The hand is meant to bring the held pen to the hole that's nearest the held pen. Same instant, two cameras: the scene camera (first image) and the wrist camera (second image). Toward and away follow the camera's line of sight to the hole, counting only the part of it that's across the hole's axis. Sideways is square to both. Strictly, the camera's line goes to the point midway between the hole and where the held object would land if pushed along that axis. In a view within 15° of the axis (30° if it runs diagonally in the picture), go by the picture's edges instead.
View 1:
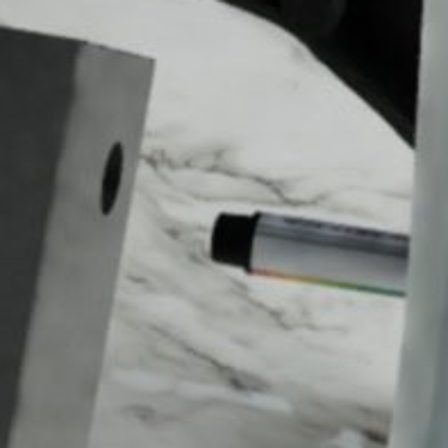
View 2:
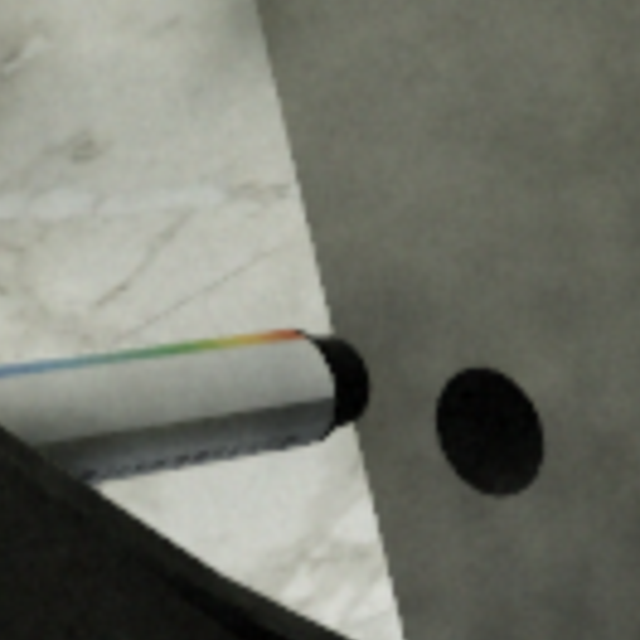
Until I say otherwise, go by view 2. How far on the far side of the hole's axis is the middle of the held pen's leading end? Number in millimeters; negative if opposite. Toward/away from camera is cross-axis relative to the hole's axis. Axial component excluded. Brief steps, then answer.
View 2: leading end at x=336, y=379, hole at x=488, y=431
View 1: leading end at x=216, y=237, hole at x=111, y=178
Let g be the gap along the axis, d the offset away from view 2's camera, and s the offset downward in view 2
s ≈ -6.8 mm
In view 2 it looks 13.2 mm out along the axis: 0.57 g + 0.82 d + 0.03 s = 13.2
In view 1 it looks 19.4 mm out along the axis: 0.97 g + 0.23 d = 19.4
Solving: g = 19.3 mm, d = 2.9 mm
So: 2.9
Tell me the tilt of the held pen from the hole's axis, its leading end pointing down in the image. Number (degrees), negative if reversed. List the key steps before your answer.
Leading end at x=336, y=379
30 mm back along its center line: x=133, y=410
If it were straight, that would be at x=130, y=402
The difference has a component of 8.6 px down in the image
At about 11.7 px/mm, that's 8.6 / 11.7 = 0.7 mm
Its tail end leans asin(0.7 / 30) = 1° that way, so its leading end points up in the image
So: -1
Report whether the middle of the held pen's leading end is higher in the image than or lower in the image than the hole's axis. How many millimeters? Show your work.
Leading end at x=336, y=379, hole at x=488, y=431
Gap along the axis ≈ 19.2 mm
Pushed straight in, it lands at x=447, y=367
Its miss has a component of 68.6 px up in the image
Scale that way ≈ 10.07 px/mm
Offset = 68.6 / 10.07 = 6.8 mm
So: 6.8 mm higher
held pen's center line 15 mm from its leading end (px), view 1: x=301, y=250
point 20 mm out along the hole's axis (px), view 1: x=224, y=198
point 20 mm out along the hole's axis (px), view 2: x=371, y=448
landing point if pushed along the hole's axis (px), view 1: x=109, y=217
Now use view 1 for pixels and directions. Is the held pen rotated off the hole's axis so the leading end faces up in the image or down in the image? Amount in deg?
1 degree down
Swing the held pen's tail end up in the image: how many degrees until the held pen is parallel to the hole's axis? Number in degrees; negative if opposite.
-1
